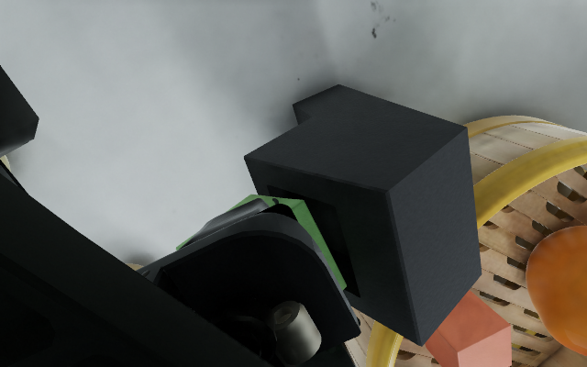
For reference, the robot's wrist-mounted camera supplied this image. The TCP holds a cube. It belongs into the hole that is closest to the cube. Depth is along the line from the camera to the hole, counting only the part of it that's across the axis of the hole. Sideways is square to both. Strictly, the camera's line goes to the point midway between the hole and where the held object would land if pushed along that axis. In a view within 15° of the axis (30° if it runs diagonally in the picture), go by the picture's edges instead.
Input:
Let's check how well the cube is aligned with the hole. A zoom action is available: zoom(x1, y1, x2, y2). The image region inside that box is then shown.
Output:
zoom(160, 50, 410, 300)
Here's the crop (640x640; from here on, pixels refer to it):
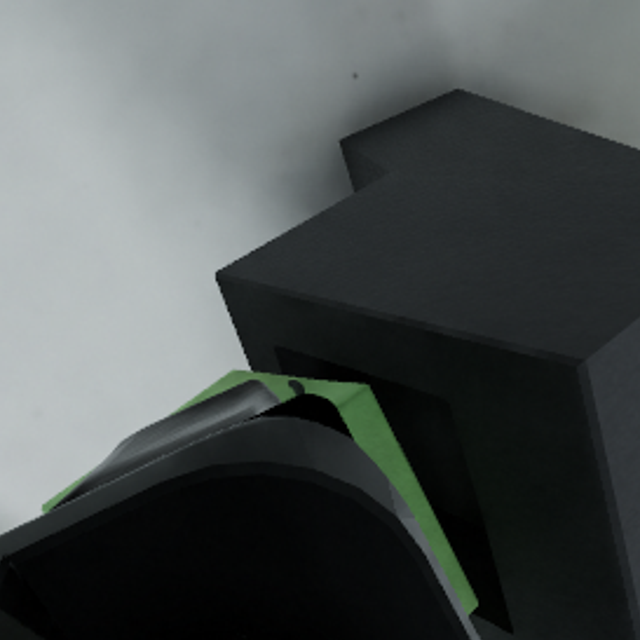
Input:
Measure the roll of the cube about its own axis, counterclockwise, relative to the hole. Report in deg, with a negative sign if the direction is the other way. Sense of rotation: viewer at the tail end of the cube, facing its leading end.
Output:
10
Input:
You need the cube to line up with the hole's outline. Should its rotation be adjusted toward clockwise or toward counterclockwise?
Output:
It should be adjusted toward clockwise.
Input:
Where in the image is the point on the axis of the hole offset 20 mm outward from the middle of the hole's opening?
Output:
[278, 569]
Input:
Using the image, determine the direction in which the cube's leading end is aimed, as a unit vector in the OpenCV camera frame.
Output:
[0.70, -0.54, 0.46]
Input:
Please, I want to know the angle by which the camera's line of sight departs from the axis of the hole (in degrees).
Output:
64°
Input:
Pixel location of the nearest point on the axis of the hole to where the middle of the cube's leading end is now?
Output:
[368, 499]
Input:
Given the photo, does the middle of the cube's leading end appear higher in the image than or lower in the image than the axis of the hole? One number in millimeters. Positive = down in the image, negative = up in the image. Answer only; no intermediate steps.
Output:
-4
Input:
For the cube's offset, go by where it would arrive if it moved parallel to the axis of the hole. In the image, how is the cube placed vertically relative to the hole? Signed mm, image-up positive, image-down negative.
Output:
+4 mm
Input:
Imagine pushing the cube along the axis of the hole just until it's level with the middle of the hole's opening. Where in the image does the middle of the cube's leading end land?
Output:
[371, 463]
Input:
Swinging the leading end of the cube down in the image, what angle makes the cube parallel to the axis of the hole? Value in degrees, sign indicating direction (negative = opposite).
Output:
4
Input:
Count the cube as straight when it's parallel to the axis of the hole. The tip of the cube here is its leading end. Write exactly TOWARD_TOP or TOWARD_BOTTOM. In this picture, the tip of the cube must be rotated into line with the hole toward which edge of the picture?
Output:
TOWARD_BOTTOM
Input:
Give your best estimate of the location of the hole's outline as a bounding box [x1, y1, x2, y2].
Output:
[269, 342, 517, 638]
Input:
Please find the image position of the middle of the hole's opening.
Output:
[388, 483]
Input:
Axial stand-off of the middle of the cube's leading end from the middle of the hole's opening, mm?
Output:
4 mm
